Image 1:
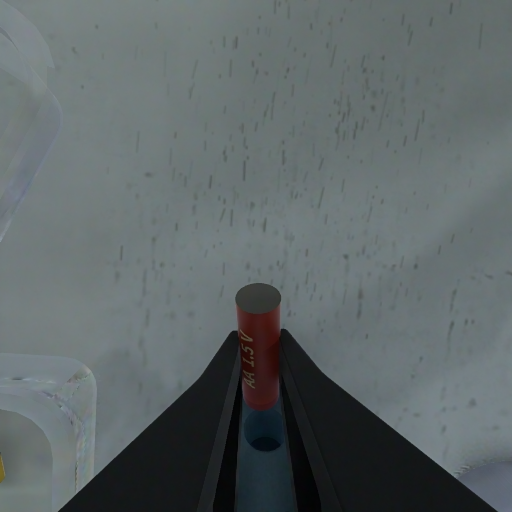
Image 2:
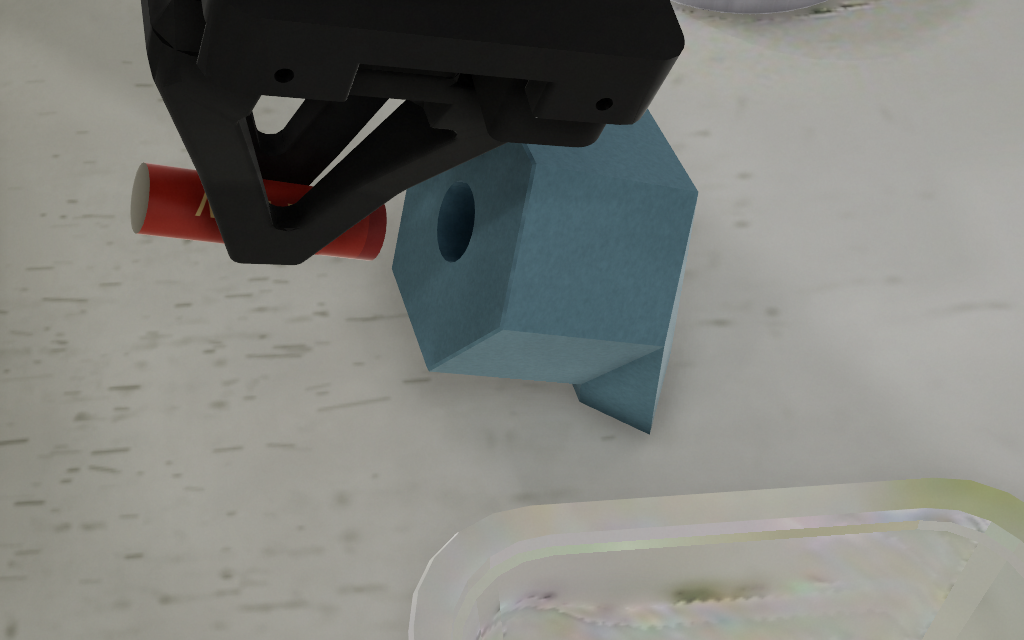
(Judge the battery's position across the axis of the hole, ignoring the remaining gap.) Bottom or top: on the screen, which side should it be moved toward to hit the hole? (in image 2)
top

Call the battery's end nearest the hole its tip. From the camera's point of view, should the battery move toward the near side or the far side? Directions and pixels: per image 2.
Toward the near side.
